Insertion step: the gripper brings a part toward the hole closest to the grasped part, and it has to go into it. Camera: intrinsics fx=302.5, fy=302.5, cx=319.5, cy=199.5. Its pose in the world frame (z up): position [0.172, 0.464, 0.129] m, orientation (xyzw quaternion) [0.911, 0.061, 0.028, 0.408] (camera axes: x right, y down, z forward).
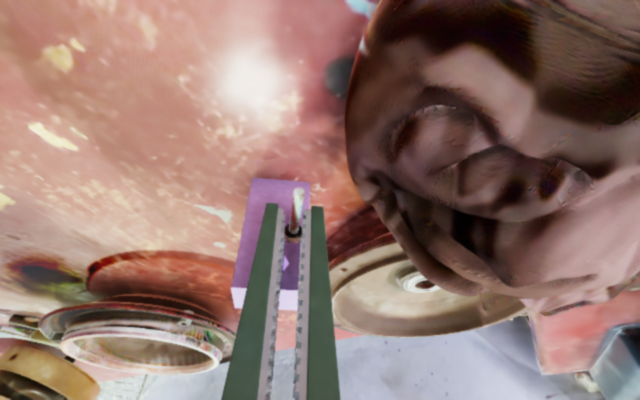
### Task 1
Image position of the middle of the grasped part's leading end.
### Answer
(292, 236)
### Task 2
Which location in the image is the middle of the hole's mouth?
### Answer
(278, 263)
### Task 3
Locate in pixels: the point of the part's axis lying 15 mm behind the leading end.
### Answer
(294, 212)
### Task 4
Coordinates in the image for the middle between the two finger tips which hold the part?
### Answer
(293, 227)
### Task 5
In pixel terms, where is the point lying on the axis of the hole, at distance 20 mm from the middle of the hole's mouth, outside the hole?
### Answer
(279, 239)
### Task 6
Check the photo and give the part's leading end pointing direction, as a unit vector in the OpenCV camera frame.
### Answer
[-0.12, 0.71, 0.70]
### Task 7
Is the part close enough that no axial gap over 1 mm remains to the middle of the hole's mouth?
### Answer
no
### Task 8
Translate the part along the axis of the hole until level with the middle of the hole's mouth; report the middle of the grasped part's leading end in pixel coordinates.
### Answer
(290, 259)
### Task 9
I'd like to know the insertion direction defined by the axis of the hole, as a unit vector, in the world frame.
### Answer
[0.01, -1.00, 0.00]
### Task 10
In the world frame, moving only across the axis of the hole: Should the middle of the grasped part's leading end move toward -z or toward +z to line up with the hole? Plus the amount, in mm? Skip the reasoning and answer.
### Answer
2.5 mm +z
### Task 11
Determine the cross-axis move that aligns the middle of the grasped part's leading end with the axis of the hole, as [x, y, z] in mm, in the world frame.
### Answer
[-5.5, 0.0, 2.5]
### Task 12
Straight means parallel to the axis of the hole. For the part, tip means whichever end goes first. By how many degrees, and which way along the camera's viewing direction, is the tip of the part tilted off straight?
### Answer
4° toward the camera
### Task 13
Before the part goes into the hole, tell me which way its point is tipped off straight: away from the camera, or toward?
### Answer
Toward
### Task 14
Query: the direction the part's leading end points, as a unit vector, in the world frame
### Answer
[0.02, -1.00, 0.06]
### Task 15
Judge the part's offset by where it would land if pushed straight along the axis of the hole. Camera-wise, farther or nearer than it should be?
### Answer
Farther
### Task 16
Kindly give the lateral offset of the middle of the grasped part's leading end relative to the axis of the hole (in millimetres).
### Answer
6.1
